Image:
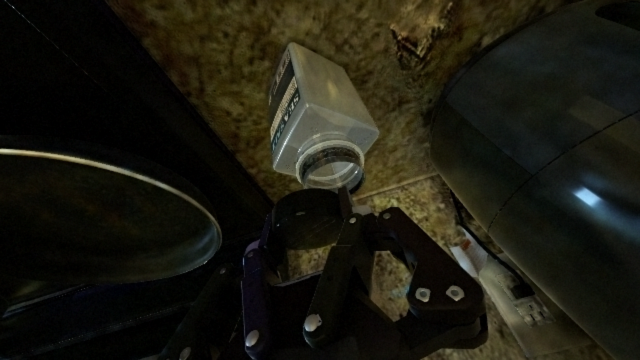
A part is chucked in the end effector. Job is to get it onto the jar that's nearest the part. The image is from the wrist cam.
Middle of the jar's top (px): [334, 183]
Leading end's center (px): [309, 210]
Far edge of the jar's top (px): [337, 201]
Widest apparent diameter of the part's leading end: 73 px
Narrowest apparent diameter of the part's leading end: 40 px
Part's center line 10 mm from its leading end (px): [310, 222]
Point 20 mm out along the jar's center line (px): [341, 205]
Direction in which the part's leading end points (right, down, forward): [-0.15, -0.75, 0.64]
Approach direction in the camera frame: [-0.18, -0.74, 0.64]
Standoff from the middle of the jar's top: 12 mm
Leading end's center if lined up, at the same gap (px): [338, 195]
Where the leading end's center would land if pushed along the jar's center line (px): [306, 198]
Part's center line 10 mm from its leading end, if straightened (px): [311, 222]
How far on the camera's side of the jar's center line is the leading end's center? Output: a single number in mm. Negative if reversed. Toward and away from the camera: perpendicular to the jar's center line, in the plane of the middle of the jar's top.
-10
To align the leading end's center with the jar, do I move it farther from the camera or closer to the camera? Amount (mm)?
10 mm closer
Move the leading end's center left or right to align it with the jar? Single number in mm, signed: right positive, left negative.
24
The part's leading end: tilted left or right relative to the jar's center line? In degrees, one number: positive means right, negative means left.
2
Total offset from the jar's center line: 26 mm
